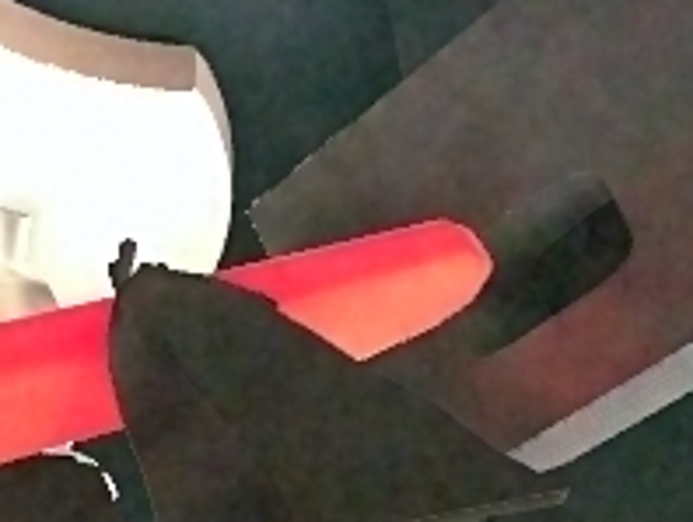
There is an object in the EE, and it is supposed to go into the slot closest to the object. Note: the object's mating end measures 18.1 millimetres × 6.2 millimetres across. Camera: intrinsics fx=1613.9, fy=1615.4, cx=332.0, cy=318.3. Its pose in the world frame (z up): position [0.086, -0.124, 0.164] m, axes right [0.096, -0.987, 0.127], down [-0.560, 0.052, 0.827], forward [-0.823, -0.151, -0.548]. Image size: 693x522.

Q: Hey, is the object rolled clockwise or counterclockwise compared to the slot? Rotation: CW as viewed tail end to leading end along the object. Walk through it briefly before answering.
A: Across its leading end, its midline runs from (433, 256) to (466, 306)
Matched to the slot, that would run from (435, 255) to (464, 307)
So it's rolled about 5° counterclockwise
=> Counterclockwise
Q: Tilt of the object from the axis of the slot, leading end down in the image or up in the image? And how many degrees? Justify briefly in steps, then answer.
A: Leading end at (449, 281)
50 mm back along its center line: (85, 356)
If it were straight, that would be at (78, 339)
The difference has a component of 17.3 px down in the image
At about 13.48 px/mm, that's 17.3 / 13.48 = 1.3 mm
Its tail end leans asin(1.3 / 50) = 1° that way, so its leading end points up in the image
=> 1 deg up
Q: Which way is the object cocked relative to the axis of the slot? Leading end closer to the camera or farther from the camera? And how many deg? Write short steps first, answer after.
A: If it were straight, the object would be seen about 34° from end-on
It's seen about 33° from end-on
Its tail end leans 34 - 33 = 1° closer to the camera, so its leading end points farther from the camera
=> 1 deg farther
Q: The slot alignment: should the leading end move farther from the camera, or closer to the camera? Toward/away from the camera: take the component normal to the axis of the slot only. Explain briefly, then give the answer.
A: Leading end at (449, 281), slot at (526, 266)
Gap along the axis ≈ 2.2 mm
Pushed straight in, it lands at (461, 279)
Its miss has a component of 66.2 px farther from the camera
Scale that way ≈ 8.65 px/mm
Offset = 66.2 / 8.65 = 7.7 mm
=> Closer
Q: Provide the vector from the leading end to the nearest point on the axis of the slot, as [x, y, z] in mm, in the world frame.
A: [5.1, -5.2, 2.4]
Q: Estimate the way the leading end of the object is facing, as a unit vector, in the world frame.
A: [-0.52, -0.72, -0.46]
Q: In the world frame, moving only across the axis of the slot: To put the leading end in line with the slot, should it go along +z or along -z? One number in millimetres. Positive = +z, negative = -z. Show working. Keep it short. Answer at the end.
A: Move down in the image ≈ -0.3 mm, along [-0.55, -0.10, 0.83]
Move farther from the camera ≈ -7.7 mm, along [-0.65, 0.68, -0.34]
z: -0.3 × 0.83 + -7.7 × -0.34 = 2.4 mm
=> +2.4
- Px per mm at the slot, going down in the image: 10.3
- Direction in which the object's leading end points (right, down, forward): [0.60, -0.13, 0.79]
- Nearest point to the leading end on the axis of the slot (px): (515, 268)
